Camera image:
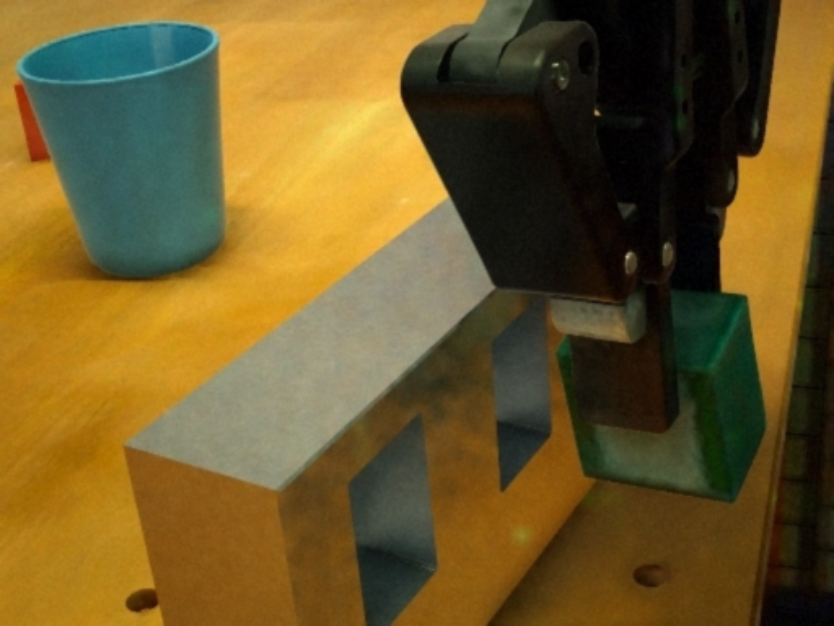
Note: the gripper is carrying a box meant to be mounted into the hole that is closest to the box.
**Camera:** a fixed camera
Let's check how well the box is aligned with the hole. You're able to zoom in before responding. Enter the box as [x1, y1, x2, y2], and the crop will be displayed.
[404, 196, 834, 626]
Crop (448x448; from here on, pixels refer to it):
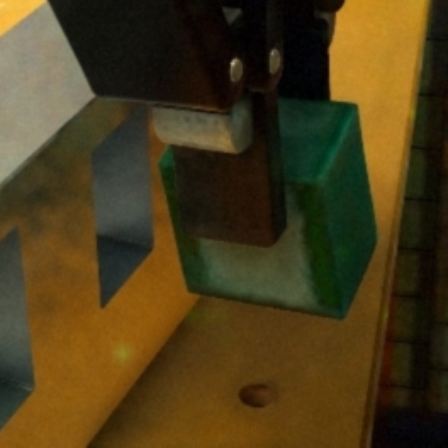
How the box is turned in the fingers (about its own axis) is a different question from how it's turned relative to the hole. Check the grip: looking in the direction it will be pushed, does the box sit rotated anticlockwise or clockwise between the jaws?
It sits rotated anticlockwise between the jaws.
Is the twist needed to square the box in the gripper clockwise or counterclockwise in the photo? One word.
clockwise
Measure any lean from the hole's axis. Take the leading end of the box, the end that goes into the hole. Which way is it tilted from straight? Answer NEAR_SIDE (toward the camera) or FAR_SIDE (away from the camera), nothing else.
FAR_SIDE
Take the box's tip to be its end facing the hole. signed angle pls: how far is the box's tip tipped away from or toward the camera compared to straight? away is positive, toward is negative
+2°
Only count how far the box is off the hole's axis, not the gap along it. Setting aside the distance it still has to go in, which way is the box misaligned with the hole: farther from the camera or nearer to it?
Farther
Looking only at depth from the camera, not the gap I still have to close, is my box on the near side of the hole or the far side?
It's on the far side.
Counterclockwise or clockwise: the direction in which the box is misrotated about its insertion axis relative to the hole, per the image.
counterclockwise
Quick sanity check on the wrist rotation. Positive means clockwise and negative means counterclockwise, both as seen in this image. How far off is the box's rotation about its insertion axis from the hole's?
-12°
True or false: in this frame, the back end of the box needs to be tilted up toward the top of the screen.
False
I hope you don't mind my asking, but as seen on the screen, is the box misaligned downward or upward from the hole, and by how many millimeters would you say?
Upward, 6.1 mm
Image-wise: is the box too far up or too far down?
Too far up
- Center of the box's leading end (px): (191, 191)
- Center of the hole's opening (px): (124, 203)
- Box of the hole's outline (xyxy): [90, 96, 154, 311]
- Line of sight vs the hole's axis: 66 deg
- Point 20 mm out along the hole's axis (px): (204, 221)
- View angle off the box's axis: 67 deg
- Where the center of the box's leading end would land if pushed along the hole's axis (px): (145, 182)
